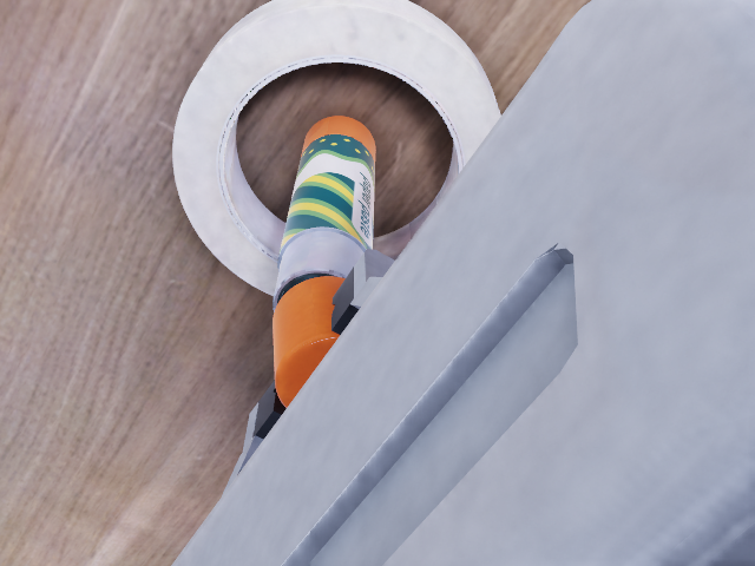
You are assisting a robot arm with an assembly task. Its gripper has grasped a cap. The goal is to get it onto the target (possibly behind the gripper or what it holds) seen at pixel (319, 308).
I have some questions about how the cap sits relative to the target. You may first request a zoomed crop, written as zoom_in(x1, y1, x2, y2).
zoom_in(250, 240, 430, 420)
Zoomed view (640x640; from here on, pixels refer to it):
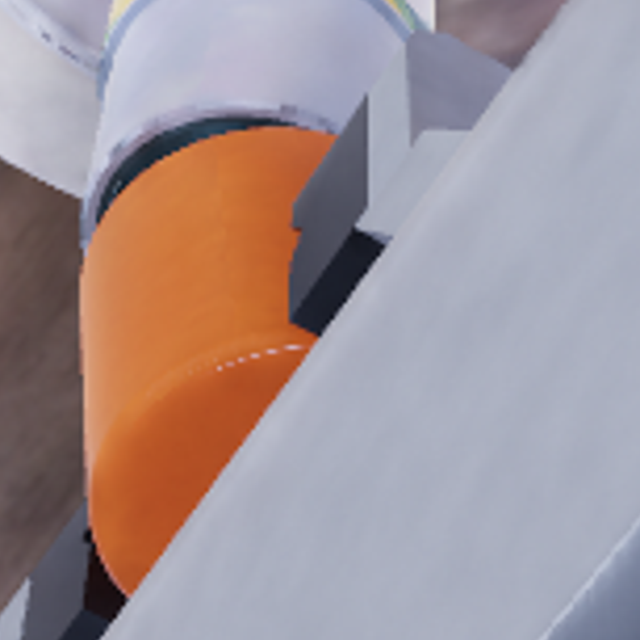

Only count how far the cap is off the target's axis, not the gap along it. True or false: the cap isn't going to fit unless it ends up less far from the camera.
False

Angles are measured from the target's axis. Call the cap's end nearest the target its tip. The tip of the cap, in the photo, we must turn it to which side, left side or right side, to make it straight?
right

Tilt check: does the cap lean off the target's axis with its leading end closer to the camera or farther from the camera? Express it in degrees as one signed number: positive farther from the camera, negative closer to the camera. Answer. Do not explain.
3.5

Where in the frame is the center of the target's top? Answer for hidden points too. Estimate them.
(246, 242)

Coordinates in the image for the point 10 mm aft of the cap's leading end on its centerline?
(280, 371)

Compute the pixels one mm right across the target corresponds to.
13.7

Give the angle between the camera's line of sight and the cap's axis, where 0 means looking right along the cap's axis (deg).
35.4°

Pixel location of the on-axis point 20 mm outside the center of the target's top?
(224, 423)

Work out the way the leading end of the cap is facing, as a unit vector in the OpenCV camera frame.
[-0.13, -0.53, 0.84]

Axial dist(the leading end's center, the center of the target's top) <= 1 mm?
no

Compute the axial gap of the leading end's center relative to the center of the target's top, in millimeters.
5.8 mm

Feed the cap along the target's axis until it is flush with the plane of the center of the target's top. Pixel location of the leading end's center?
(274, 237)

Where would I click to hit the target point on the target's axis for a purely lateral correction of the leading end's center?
(240, 291)
